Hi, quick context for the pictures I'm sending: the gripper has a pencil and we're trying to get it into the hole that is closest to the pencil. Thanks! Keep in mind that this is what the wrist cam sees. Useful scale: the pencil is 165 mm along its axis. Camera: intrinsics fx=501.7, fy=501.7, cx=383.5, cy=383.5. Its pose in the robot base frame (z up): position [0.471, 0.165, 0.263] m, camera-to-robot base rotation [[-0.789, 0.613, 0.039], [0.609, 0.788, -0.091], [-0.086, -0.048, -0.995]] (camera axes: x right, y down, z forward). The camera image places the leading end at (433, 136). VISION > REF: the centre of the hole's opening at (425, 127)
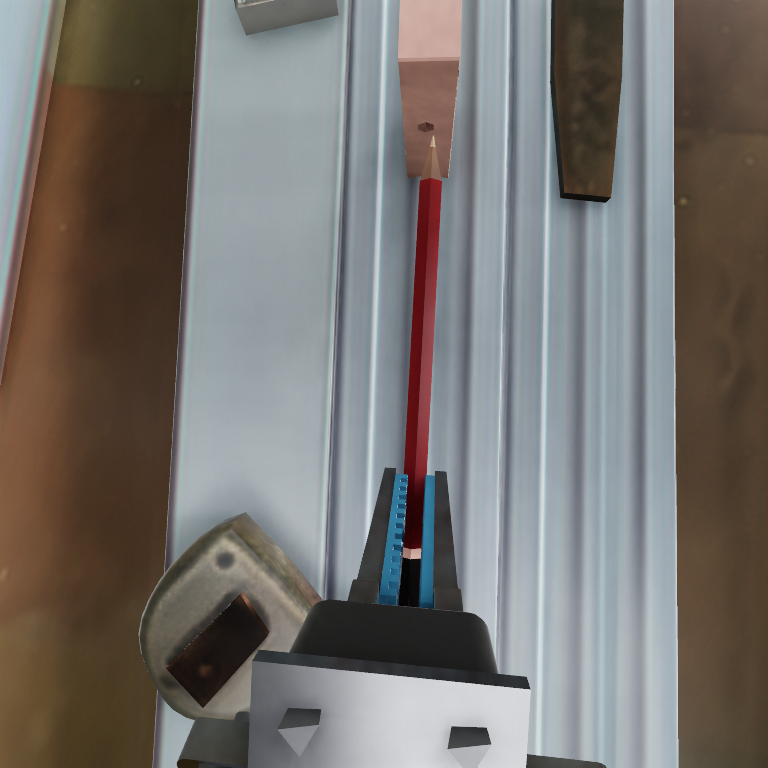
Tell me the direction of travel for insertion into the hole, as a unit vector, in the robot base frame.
[-0.64, -0.77, 0.00]

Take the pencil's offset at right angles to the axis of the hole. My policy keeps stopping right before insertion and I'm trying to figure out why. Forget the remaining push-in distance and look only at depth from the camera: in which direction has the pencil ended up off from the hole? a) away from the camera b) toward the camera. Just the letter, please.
b

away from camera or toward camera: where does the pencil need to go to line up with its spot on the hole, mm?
away from camera, 16.6 mm

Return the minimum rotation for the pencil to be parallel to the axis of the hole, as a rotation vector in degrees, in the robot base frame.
[-1, 0, 1]

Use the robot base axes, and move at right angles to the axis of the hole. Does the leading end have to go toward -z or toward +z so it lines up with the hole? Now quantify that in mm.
-z, 16.6 mm

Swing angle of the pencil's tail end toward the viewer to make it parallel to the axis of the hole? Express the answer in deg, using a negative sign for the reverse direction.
-1

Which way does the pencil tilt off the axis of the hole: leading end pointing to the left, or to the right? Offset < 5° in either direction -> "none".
none
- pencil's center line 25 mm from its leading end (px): (429, 210)
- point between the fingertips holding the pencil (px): (414, 493)
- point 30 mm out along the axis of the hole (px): (422, 208)
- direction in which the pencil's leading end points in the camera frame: [0.06, -1.00, 0.06]
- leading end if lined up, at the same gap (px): (424, 161)
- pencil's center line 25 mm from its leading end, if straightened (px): (430, 211)
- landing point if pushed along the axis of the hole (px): (434, 99)
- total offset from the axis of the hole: 16.9 mm
